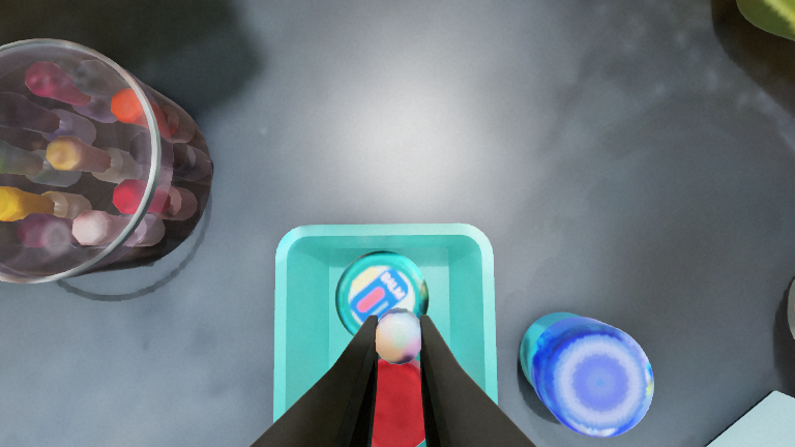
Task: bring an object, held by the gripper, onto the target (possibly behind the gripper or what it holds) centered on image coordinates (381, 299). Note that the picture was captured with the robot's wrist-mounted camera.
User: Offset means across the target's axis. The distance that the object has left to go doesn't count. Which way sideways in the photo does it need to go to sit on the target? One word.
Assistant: left
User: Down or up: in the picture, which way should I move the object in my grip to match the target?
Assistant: up
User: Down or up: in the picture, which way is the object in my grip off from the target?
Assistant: down
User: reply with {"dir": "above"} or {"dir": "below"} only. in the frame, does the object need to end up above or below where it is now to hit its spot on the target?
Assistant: {"dir": "above"}
